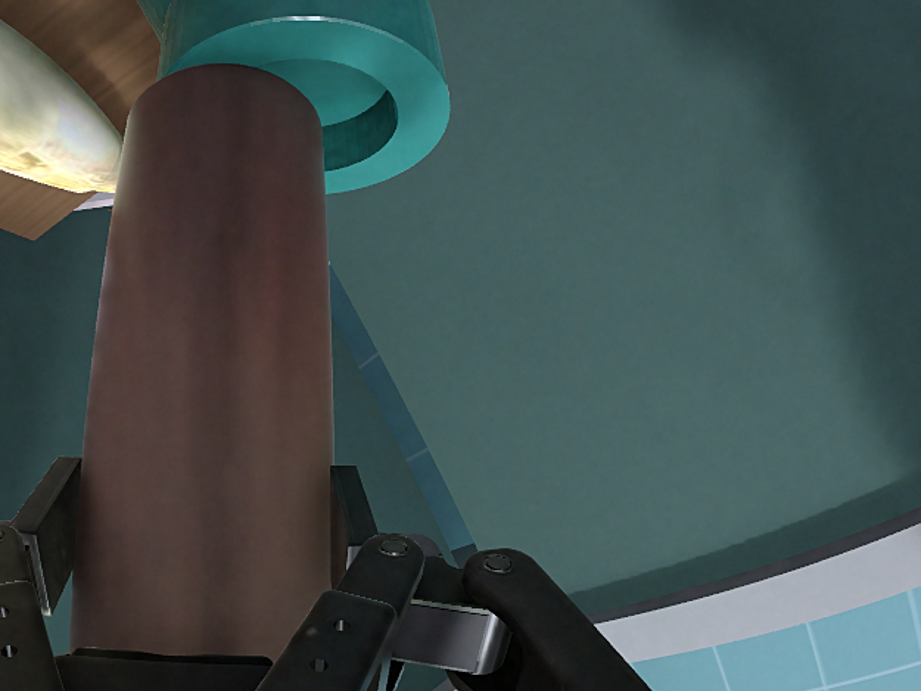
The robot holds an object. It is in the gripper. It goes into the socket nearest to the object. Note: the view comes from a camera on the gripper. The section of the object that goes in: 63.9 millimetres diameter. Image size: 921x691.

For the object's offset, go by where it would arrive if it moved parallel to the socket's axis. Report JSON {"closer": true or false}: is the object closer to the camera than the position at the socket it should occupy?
{"closer": true}
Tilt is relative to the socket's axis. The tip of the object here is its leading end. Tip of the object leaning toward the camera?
No
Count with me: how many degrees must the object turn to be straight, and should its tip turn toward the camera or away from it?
6 degrees, toward the camera.
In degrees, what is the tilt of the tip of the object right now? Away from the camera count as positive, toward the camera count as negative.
+6°
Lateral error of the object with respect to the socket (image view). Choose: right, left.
Left
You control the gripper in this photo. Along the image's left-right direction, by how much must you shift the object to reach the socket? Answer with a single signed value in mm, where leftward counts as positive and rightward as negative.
-26 mm
